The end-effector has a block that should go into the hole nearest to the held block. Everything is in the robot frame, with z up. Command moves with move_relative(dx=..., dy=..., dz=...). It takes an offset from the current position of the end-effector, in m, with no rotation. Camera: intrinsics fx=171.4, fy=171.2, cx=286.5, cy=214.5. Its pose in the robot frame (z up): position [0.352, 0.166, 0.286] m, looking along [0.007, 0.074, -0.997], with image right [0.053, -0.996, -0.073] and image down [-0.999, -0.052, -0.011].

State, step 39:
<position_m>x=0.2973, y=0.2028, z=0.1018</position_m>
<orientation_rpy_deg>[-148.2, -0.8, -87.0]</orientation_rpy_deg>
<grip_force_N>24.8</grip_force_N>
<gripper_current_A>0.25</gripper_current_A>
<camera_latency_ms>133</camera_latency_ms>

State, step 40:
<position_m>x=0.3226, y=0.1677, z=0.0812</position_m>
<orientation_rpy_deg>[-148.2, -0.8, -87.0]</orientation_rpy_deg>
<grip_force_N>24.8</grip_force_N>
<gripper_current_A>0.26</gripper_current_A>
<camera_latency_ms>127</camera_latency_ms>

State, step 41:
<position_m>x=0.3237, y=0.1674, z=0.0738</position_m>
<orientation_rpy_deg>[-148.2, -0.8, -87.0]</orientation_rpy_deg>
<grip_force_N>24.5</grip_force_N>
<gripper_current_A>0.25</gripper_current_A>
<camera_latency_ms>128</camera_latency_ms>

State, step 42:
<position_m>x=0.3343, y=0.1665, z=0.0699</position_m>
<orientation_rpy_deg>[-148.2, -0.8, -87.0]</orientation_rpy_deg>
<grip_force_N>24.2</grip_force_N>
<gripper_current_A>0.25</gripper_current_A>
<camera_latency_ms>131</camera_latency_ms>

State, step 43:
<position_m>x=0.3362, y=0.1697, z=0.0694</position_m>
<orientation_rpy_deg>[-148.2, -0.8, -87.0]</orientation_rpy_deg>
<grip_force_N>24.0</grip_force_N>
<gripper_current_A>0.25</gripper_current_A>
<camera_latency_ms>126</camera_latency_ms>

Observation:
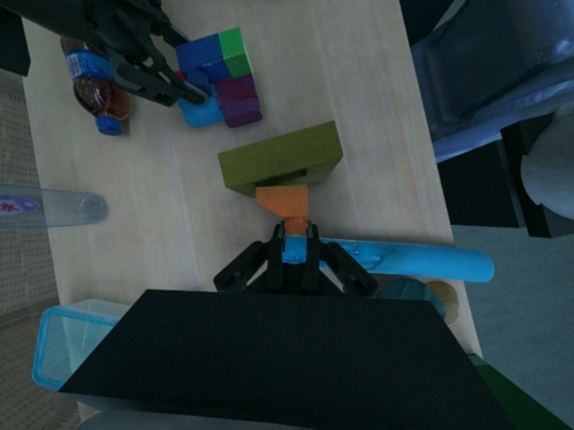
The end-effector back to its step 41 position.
move_relative(dx=-0.0125, dy=-0.0023, dz=0.0044)
